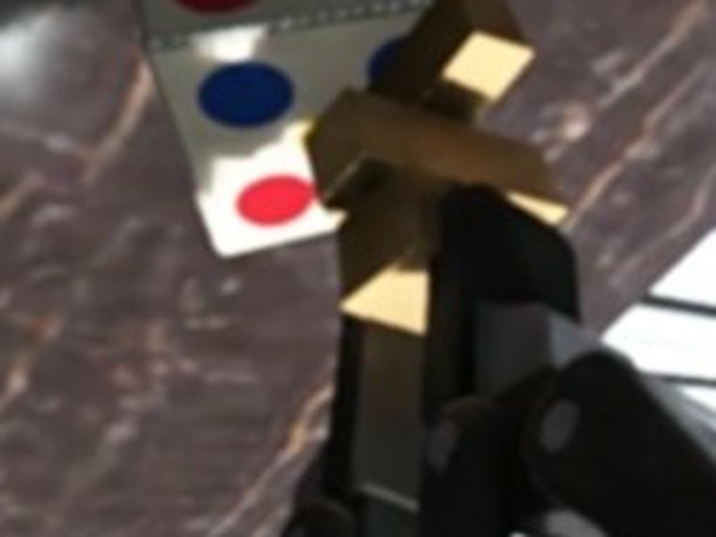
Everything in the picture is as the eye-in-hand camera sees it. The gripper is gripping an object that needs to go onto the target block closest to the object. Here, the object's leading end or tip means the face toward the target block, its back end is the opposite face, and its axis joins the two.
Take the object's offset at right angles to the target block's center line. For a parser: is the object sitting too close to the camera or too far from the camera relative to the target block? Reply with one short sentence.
It is too far from the camera.
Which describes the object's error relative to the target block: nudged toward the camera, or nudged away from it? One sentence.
It's nudged away from the camera.
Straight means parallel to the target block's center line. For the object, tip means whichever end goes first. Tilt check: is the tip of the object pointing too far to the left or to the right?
right
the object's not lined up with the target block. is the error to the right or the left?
to the left
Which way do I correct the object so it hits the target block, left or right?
right
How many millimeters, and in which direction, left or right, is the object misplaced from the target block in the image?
0.7 mm, left
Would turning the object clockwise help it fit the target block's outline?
No.
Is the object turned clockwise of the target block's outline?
Yes.
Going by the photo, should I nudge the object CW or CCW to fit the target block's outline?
Nudge it 10° CCW.
